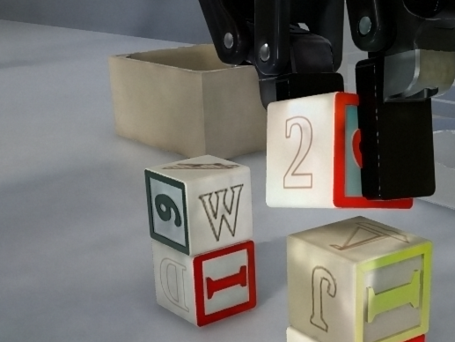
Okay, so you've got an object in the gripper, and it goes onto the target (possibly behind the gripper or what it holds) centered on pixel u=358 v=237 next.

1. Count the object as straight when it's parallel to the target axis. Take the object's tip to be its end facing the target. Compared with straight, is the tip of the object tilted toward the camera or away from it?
The tip is tilted 18° toward the camera.
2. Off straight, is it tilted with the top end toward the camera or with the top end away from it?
Top away
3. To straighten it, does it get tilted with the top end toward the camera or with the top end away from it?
Top toward
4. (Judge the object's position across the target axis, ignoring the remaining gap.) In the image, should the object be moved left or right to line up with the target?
Right
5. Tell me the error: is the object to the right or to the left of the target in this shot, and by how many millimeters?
To the left, 5.7 millimeters
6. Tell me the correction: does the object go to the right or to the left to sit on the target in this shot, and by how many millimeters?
To the right, 5.7 millimeters
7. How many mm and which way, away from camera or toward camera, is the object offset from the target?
2.0 mm toward the camera.
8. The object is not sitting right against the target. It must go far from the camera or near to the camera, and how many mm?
Far from the camera, by 2.0 mm.
